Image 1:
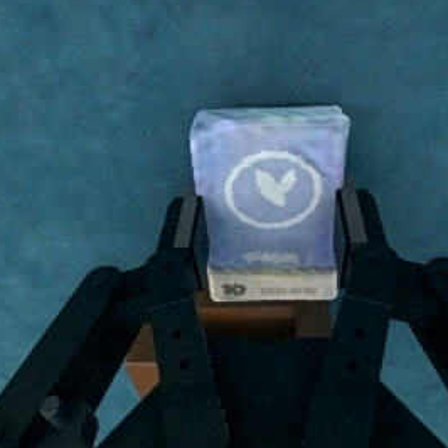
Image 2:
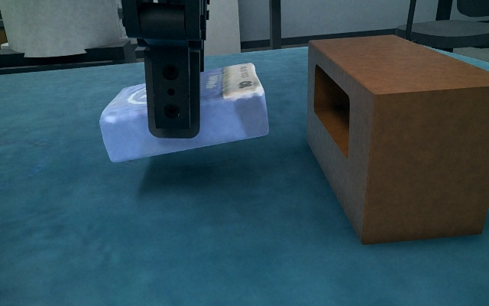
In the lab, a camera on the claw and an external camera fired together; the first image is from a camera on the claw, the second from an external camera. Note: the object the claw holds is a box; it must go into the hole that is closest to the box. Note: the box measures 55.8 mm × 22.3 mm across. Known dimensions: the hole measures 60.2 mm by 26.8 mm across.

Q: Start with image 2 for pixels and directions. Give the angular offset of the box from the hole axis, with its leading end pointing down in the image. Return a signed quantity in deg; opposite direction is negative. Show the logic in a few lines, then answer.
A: Leading end at [262, 94]
50 mm back along its center line: [165, 113]
If it were straight, that would be at [162, 101]
The difference has a component of 11.9 px down in the image
At about 2.02 px/mm, that's 11.9 / 2.02 = 5.9 mm
Its back end leans asin(5.9 / 50) = 7° that way, so its leading end points up in the image
=> -7
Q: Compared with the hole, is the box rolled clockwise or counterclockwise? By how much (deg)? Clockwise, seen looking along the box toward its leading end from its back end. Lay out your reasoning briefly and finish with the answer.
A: Across its leading end, its midline runs from [258, 74] to [265, 113]
Matched to the hole, that would run from [258, 74] to [265, 113]
So it's rolled about 0°
=> 0 deg
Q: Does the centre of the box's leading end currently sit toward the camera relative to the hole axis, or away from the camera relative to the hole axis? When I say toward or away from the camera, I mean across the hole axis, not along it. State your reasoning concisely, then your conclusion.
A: Image 2: leading end at [262, 94], hole at [329, 105]
Image 1: leading end at [271, 287], hole at [236, 327]
Let g be the gap along the axis, d the offset away from image 2's camera, and s the offset downward in image 2
s ≈ -7.8 mm
In image 2 it looks 32.5 mm out along the axis: 0.97 g + 0.26 d + 0.01 s = 32.5
In image 1 it looks 18.1 mm across the axis (right is positive): 0.99 d - 0.14 s = 18.1
Solving: g = 29.0 mm, d = 17.2 mm
=> Away
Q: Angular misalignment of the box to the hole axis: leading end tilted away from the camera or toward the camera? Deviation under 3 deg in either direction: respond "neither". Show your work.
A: If it were straight, the box would be seen about 84° from end-on
It's seen about 88° from end-on
Its back end leans 88 - 84 = 4° away from the camera, so its leading end points toward the camera
=> Toward
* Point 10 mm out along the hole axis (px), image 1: [234, 313]
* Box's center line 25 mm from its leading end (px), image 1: [270, 239]
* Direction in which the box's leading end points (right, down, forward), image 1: [0.07, 0.83, 0.55]
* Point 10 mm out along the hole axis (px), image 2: [308, 107]
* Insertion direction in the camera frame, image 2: [1.00, -0.08, 0.04]
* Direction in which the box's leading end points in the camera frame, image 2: [0.98, -0.19, -0.03]
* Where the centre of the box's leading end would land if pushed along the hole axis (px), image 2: [319, 89]
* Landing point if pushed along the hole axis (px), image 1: [274, 329]
